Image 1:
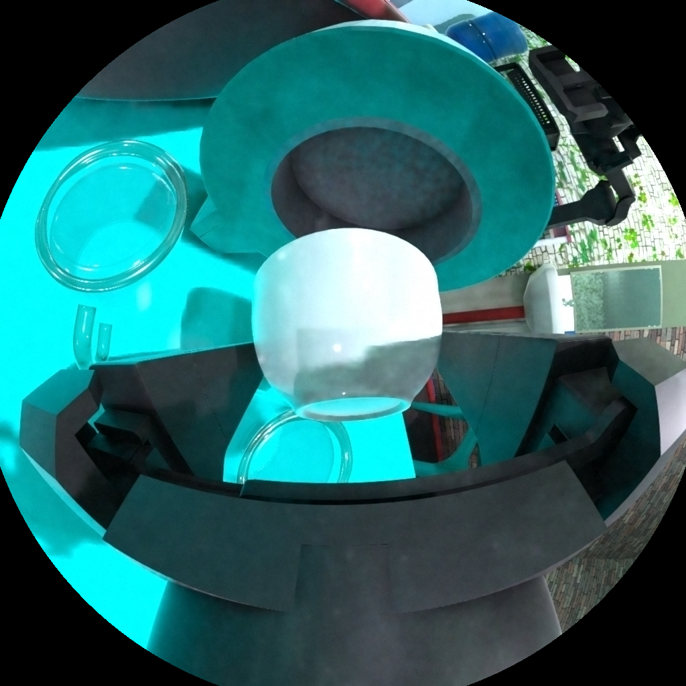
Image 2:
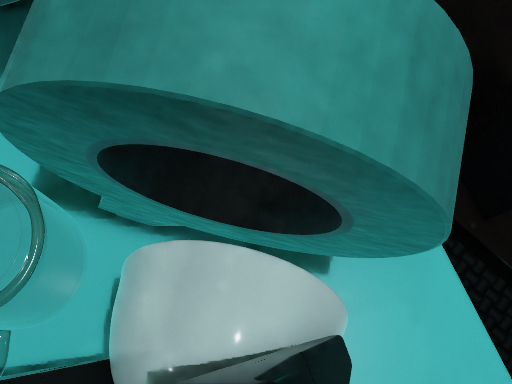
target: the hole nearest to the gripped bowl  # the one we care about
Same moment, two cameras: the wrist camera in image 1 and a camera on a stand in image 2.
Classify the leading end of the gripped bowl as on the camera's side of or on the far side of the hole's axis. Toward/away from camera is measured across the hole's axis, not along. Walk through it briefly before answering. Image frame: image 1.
Image 1: leading end at [345, 302], hole at [369, 215]
Image 2: leading end at [233, 299], hole at [219, 196]
Let g be the gap along the axis, d the offset away from image 1's camera, and s the offset to the right in image 1
s ≈ -3.0 mm
In image 1 it looks 39.2 mm out along the axis: 0.73 g + 0.68 d + 0.01 s = 39.2
In image 2 it looks 34.8 mm out along the axis: 0.97 g + 0.17 d - 0.17 s = 34.8
Solving: g = 31.1 mm, d = 24.3 mm
Final answer: Far side
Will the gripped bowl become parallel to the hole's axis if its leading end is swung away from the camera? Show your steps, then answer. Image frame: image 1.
If it were straight, the gripped bowl would be seen about 67° from end-on
It's seen about 53° from end-on
Its tail end leans 67 - 53 = 14° towards the camera, so its leading end points away from the camera
Final answer: No
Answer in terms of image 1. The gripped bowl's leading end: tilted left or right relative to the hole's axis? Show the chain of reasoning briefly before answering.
Leading end at [345, 302]
30 mm back along its center line: [349, 364]
If it were straight, that would be at [332, 367]
The difference has a component of 15.8 px right
At about 2.47 px/mm, that's 15.8 / 2.47 = 6.4 mm
Its tail end leans asin(6.4 / 30) = 12° that way, so its leading end points left
Final answer: Left
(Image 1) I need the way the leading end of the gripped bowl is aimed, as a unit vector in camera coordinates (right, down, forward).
[-0.05, -0.89, 0.46]
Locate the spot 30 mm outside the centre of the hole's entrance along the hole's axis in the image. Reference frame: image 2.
[195, 282]
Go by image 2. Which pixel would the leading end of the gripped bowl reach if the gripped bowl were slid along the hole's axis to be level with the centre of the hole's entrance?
[253, 219]
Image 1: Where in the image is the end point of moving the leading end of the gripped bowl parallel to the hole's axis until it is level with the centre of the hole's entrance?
[356, 246]
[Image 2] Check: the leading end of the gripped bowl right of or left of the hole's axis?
Right
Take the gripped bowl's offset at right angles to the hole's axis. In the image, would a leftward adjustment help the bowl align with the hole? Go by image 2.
Yes
